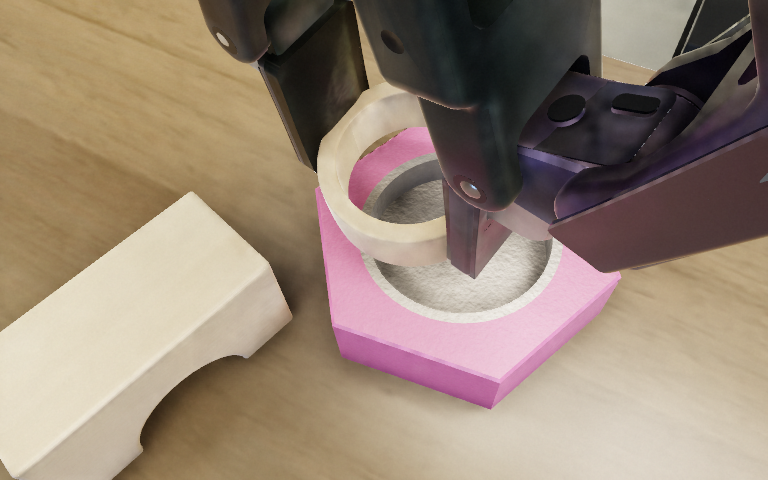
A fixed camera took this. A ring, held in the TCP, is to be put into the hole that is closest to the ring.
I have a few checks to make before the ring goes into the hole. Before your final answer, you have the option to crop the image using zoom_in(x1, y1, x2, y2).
zoom_in(190, 0, 600, 410)
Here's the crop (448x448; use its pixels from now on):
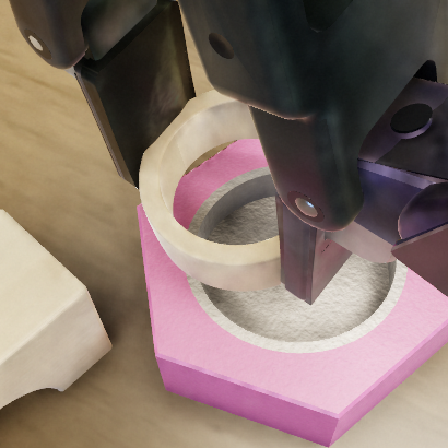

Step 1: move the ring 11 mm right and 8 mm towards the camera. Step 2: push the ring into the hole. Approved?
Not yet. Swing the ring's rear end 4° right and 9° away from the camera, pivoting on its lower end. Then make that move, and push it straight in.

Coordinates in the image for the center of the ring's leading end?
[246, 203]

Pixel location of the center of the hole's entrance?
[294, 250]

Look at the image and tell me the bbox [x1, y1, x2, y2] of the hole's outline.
[195, 172, 396, 341]

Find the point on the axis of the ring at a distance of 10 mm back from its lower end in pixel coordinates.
[241, 181]

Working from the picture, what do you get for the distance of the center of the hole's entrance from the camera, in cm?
14.4 cm

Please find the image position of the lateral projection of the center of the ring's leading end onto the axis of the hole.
[295, 237]

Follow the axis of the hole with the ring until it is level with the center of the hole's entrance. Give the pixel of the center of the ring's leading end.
[246, 217]
